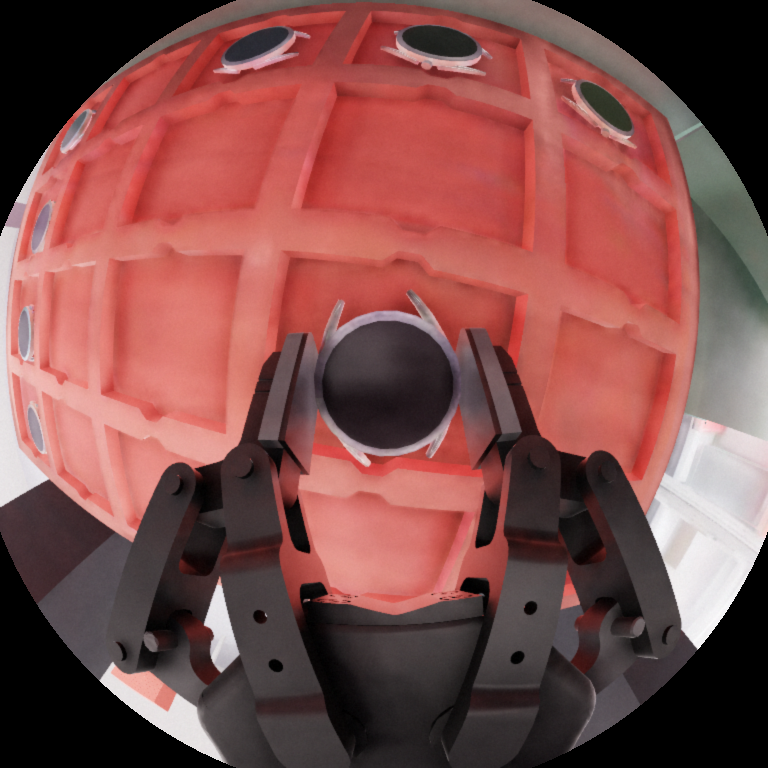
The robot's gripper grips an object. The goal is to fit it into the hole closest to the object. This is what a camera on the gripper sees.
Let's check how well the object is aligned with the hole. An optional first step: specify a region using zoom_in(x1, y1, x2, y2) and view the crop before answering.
zoom_in(240, 70, 660, 490)
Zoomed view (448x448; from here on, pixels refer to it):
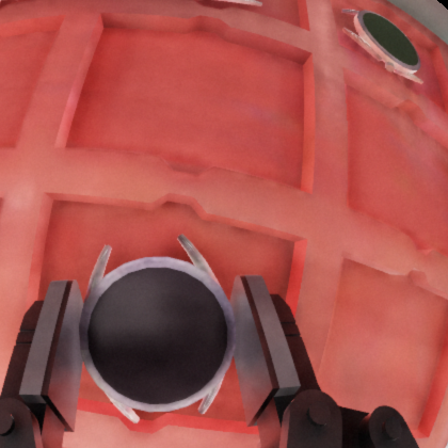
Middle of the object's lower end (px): (157, 332)
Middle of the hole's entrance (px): (160, 318)
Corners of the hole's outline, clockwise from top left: (45, 179), (309, 226), (260, 445), (19, 407)
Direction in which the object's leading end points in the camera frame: [-0.01, -0.19, 0.98]
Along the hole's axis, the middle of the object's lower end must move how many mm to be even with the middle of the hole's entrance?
Can't tell exactly when looking along the axis: roughly 0 to 8 mm. A side view would help.
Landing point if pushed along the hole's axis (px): (157, 331)
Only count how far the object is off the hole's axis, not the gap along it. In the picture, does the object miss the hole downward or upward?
It misses downward in the picture.
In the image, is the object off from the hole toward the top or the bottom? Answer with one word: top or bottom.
bottom
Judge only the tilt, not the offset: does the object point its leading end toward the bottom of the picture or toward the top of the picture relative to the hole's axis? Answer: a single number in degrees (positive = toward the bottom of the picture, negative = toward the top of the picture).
-1
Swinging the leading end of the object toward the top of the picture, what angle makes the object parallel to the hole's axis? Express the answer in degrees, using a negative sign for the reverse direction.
-1
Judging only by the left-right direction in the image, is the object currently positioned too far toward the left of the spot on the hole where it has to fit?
Yes
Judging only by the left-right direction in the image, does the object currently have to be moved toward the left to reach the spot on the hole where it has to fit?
No
